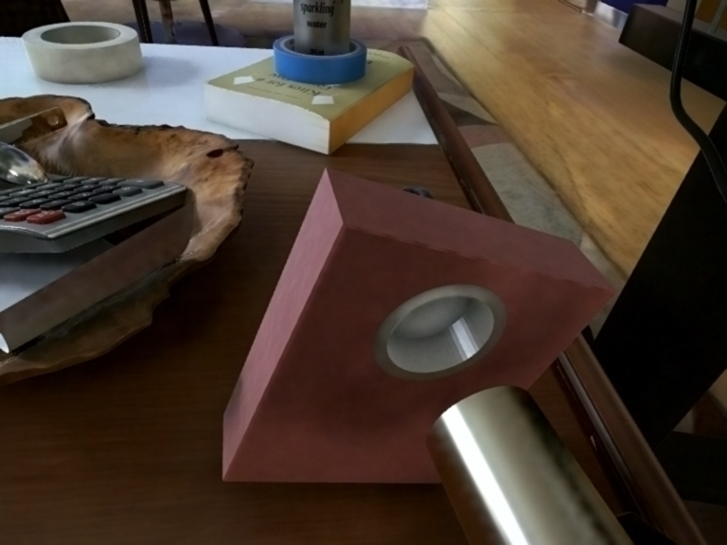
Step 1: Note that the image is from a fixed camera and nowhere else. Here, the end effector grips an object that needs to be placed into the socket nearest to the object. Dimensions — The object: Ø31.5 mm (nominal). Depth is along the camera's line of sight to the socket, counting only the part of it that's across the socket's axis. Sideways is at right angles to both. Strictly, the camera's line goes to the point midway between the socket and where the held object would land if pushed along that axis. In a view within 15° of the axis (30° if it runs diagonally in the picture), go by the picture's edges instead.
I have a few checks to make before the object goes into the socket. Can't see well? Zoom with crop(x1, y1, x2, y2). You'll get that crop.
crop(270, 205, 610, 545)
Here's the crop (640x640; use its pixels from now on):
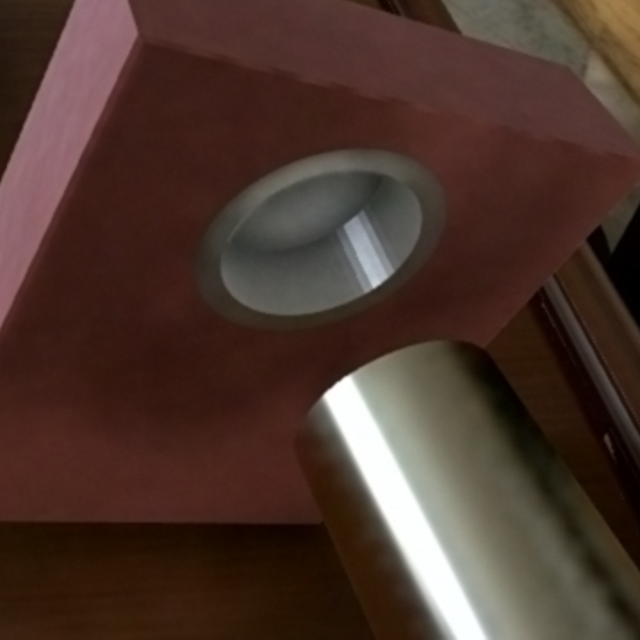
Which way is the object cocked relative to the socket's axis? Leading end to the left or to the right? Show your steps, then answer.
Leading end at (395, 413)
20 mm back along its center line: (469, 544)
If it were straight, that would be at (456, 550)
The difference has a component of 14.2 px to the right
At about 7.88 px/mm, that's 14.2 / 7.88 = 1.8 mm
Its back end leans asin(1.8 / 20) = 5° that way, so its leading end points to the left
Final answer: Left
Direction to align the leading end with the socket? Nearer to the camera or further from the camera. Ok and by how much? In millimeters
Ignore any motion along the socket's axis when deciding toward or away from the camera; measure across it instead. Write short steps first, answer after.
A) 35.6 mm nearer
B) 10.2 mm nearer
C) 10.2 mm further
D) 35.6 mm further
Leading end at (395, 413), socket at (322, 247)
Gap along the axis ≈ 24.6 mm
Pushed straight in, it lands at (337, 282)
Its miss has a component of 38.4 px further from the camera
Scale that way ≈ 3.78 px/mm
Offset = 38.4 / 3.78 = 10.2 mm
Final answer: B
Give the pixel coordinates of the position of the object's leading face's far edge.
(415, 457)
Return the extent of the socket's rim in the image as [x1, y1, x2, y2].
[221, 170, 421, 314]
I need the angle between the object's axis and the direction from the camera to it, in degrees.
64°
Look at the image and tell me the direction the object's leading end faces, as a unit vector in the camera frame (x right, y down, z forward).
[-0.29, -0.60, 0.74]
